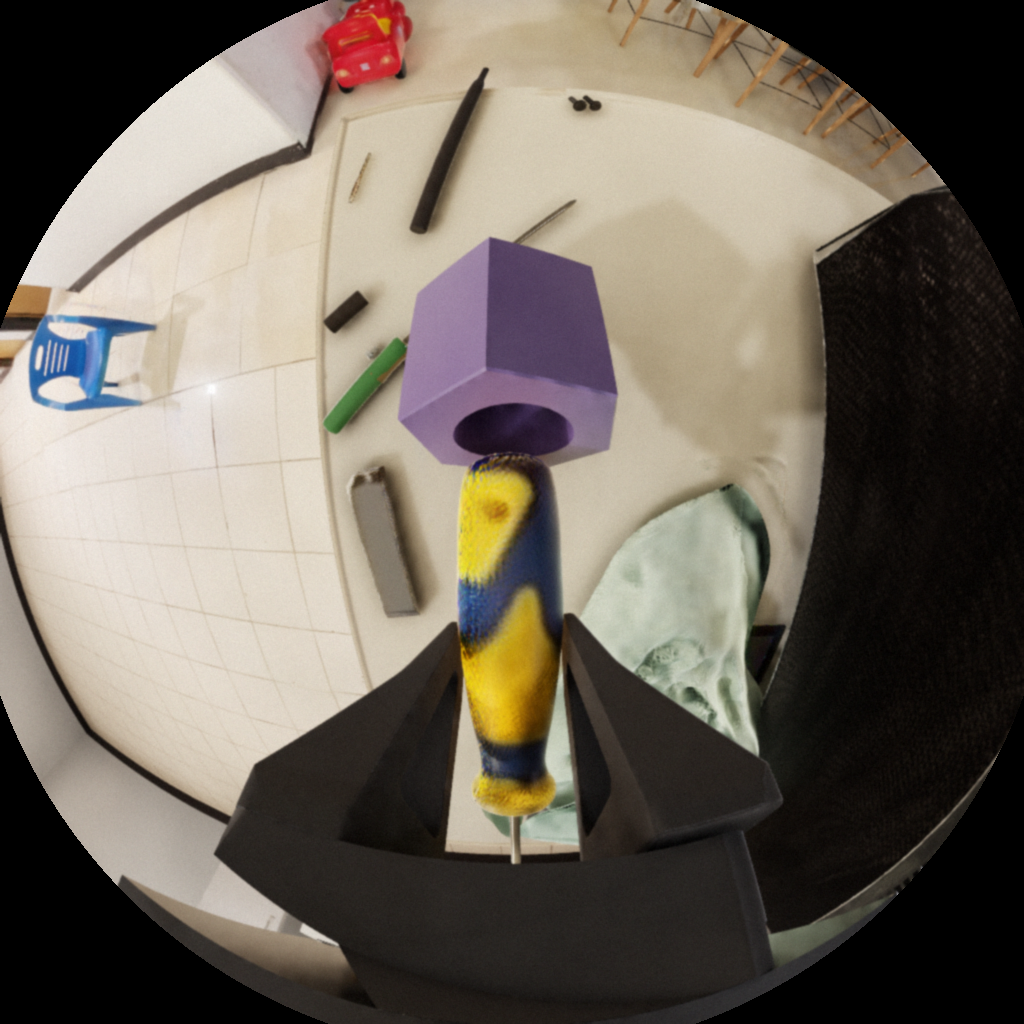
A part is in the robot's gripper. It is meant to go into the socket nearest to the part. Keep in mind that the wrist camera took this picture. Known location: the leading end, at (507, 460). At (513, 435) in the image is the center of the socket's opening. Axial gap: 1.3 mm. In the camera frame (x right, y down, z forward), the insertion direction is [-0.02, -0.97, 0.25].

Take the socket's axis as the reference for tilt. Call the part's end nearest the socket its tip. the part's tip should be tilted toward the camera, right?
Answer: no
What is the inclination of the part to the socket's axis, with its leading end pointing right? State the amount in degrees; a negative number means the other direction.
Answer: 0
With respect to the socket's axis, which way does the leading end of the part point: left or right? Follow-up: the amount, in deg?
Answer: 0°
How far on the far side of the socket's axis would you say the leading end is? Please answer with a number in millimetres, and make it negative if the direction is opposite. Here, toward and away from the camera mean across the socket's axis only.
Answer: 14.9
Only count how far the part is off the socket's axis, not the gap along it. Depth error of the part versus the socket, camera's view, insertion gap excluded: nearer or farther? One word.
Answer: farther
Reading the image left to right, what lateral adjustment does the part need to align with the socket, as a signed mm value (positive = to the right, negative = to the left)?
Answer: +1.8 mm
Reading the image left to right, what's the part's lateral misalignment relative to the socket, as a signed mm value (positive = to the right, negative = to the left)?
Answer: -1.8 mm
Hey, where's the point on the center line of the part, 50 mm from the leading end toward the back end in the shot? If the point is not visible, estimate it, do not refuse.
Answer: (511, 628)
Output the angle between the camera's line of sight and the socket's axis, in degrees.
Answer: 64°
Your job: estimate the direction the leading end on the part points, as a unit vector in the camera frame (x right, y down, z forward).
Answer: [-0.02, -0.98, 0.17]
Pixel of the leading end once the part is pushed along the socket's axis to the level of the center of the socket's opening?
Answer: (507, 456)
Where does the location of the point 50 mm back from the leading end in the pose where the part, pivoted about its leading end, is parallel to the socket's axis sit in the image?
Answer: (510, 629)
